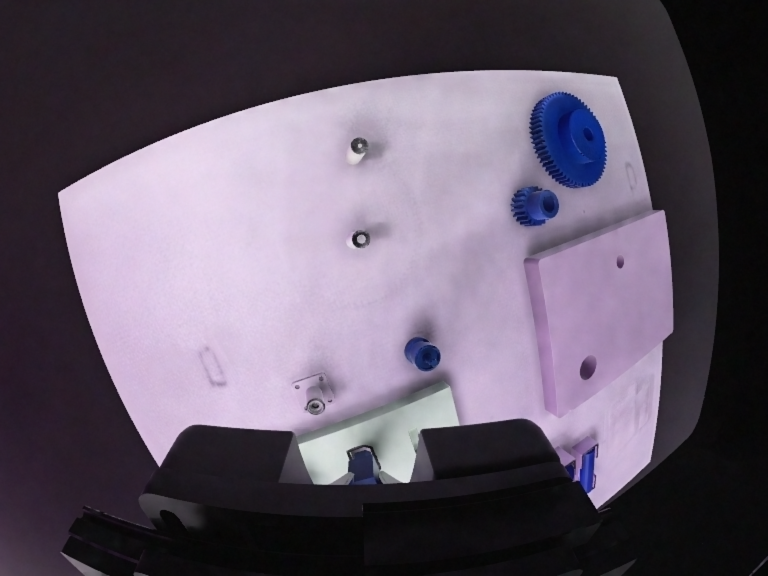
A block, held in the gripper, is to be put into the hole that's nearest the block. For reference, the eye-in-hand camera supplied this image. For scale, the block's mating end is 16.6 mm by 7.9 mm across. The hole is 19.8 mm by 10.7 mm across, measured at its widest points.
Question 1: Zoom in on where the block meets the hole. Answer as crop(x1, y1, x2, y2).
crop(330, 390, 430, 490)
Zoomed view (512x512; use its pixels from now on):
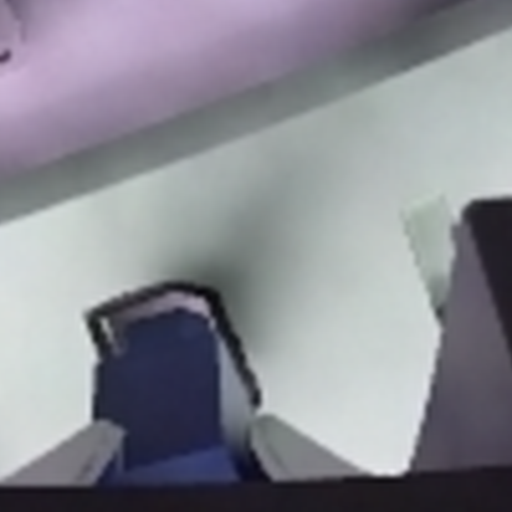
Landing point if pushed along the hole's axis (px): (181, 346)
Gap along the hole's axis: 5 mm
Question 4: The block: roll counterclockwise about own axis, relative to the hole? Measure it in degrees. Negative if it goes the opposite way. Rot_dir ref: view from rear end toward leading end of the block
1
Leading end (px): (191, 374)
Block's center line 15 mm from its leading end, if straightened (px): (226, 462)
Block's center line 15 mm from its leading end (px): (194, 467)
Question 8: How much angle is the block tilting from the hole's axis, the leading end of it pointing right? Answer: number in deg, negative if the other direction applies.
11
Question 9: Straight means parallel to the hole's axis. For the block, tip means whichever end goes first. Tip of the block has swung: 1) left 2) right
2
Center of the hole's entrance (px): (178, 371)
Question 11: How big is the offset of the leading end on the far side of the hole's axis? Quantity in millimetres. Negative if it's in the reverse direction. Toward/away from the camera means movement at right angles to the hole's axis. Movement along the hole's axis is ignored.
-3
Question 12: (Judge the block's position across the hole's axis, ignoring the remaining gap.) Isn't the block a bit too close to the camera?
Yes
